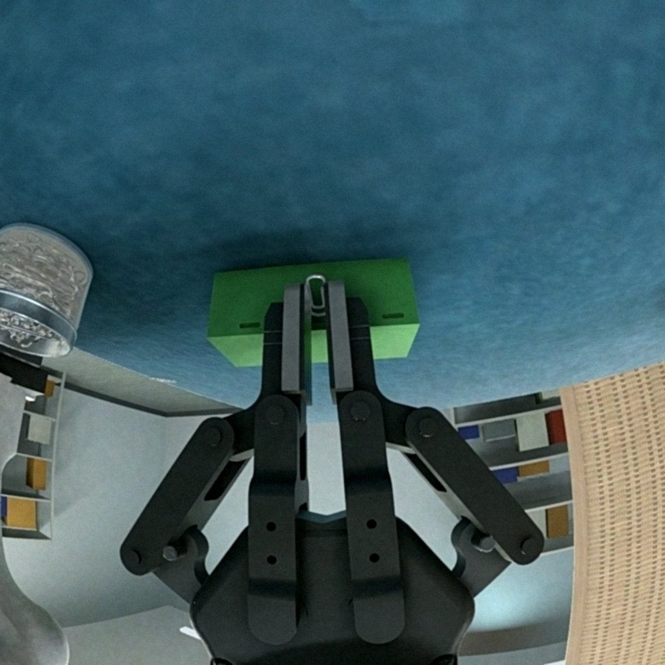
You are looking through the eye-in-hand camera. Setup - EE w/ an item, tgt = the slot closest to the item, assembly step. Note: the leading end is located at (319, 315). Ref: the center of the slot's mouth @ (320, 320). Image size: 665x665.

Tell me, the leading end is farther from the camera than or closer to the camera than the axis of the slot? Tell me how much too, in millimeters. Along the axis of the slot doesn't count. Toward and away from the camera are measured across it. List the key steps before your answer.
Leading end at (319, 315), slot at (320, 320)
Gap along the axis ≈ 0.2 mm
Pushed straight in, it lands at (319, 315)
Its miss has a component of 5.0 px farther from the camera
Scale that way ≈ 2.28 px/mm
Offset = 5.0 / 2.28 = 2.2 mm
Answer: 2.2 mm farther
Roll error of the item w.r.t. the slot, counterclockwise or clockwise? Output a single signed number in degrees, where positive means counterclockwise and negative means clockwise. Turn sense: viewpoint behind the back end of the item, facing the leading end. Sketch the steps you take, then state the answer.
Across its leading end, its midline runs from (312, 315) to (327, 314)
Matched to the slot, that would run from (312, 315) to (327, 314)
So it's rolled about 0°
Answer: 0
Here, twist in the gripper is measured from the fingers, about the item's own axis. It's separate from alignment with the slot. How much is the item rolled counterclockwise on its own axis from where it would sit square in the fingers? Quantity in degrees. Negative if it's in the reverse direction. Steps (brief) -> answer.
Across its leading end, its midline runs from (312, 315) to (327, 314)
Square in the fingers, that would run from (312, 315) to (327, 314)
So it's rolled about 0°
Answer: 0
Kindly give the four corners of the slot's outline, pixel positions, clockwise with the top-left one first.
(309, 318), (331, 317), (331, 322), (309, 323)
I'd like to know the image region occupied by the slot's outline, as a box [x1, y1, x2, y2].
[309, 317, 331, 323]
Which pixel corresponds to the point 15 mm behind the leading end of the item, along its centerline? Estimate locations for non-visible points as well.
(316, 296)
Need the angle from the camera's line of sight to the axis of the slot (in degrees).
26
